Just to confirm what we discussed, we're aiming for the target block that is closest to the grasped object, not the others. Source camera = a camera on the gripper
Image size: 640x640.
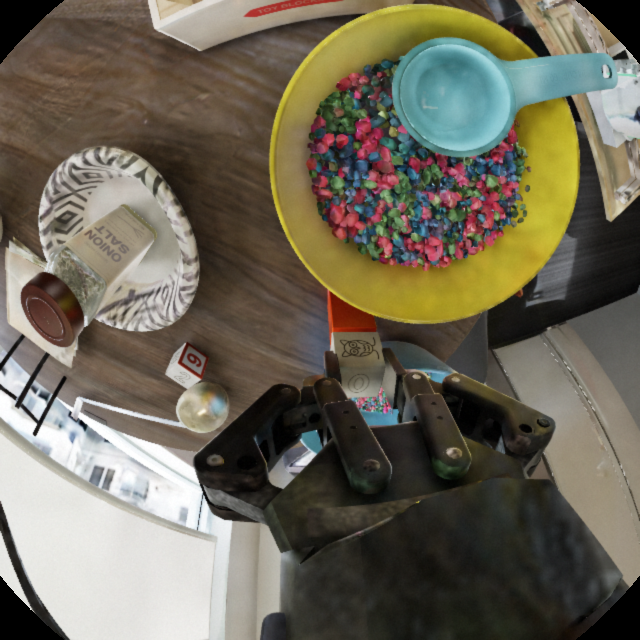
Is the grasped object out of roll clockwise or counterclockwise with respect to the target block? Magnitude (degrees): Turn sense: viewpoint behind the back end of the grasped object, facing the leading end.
clockwise, 2°

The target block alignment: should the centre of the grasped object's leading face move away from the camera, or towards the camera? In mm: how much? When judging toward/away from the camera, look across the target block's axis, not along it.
towards, 1.7 mm

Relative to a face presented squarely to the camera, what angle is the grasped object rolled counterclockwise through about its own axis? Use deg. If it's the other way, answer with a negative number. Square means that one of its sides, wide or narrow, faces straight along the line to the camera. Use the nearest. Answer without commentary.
-13

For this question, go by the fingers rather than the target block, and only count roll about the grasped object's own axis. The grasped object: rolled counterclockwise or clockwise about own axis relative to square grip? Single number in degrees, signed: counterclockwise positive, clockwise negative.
-2
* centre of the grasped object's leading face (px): [352, 348]
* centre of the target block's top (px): [353, 344]
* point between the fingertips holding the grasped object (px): [356, 364]
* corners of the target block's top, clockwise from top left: [332, 328], [377, 327], [371, 358], [330, 359]
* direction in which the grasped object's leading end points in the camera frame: [-0.04, -0.63, 0.77]
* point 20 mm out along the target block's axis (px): [356, 367]
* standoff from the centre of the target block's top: 1.7 mm
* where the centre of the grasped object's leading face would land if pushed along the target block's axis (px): [352, 346]
